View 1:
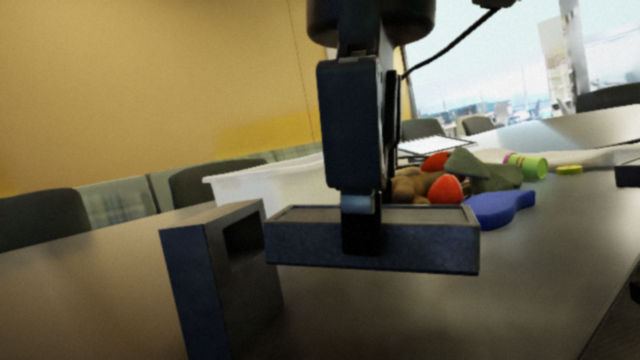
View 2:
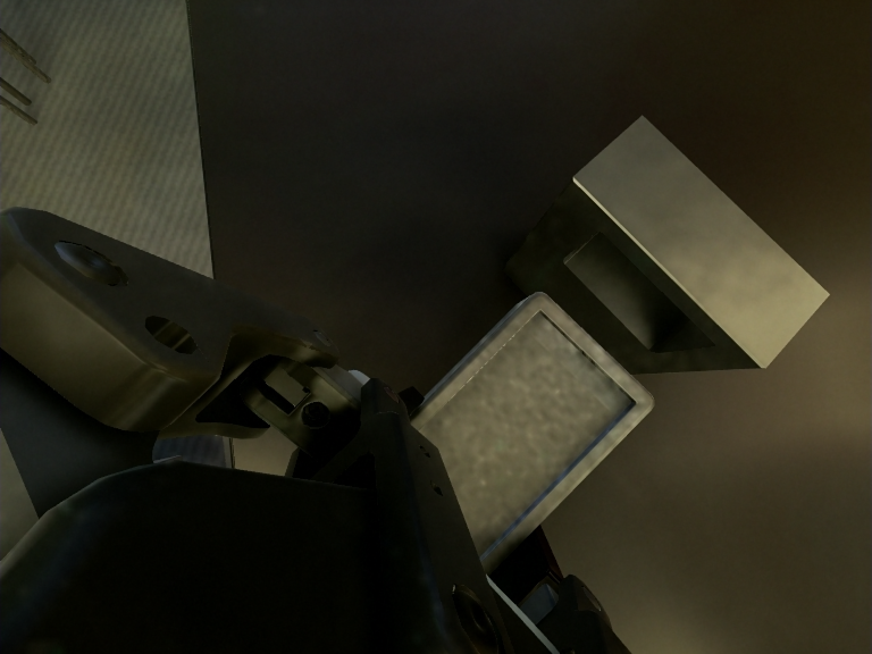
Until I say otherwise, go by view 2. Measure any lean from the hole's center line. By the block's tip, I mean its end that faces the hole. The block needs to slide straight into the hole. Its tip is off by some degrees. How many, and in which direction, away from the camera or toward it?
8 degrees, toward the camera.
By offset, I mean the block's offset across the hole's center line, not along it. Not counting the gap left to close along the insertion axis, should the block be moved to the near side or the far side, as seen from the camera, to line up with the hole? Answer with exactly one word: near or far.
far
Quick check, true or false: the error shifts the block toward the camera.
True
